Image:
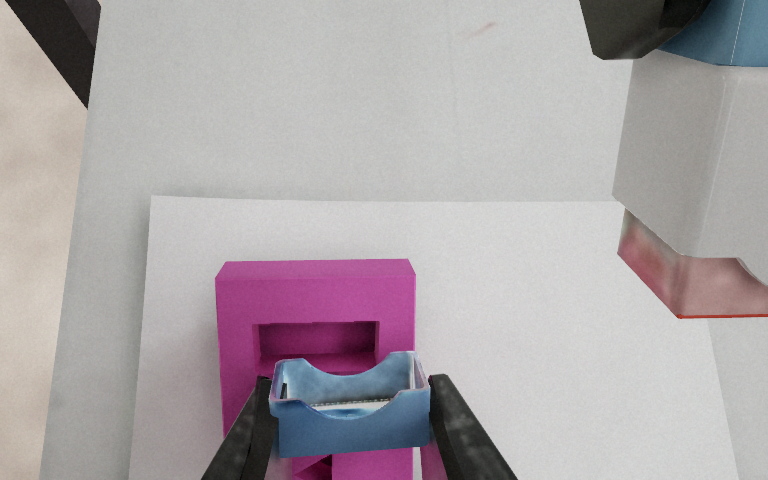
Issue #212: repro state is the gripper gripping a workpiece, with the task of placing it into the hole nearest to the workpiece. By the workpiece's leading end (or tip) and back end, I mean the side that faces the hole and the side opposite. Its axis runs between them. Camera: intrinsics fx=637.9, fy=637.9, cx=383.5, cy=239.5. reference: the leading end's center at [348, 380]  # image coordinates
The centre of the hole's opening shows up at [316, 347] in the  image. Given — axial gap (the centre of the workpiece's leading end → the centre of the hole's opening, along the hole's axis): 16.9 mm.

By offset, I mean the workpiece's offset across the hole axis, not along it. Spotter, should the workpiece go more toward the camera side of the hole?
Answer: No
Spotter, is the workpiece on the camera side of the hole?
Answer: Yes
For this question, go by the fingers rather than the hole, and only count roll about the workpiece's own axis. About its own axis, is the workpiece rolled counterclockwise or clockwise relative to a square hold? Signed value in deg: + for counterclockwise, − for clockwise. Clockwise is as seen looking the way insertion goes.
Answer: +1
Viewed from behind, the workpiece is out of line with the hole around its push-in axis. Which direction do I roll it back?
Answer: Clockwise
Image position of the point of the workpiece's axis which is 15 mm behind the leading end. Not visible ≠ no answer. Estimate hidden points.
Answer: [351, 423]
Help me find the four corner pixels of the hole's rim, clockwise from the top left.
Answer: [251, 323], [379, 320], [379, 370], [253, 374]
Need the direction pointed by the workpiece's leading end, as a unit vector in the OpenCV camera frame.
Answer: [-0.09, -0.21, 0.97]
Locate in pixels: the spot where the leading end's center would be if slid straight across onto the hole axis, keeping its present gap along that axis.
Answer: [314, 385]
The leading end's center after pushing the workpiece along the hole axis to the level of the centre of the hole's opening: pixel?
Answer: [346, 343]
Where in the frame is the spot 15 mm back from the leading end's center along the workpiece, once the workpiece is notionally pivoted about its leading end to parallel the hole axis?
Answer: [351, 424]
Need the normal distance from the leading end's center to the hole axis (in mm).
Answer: 5.7 mm
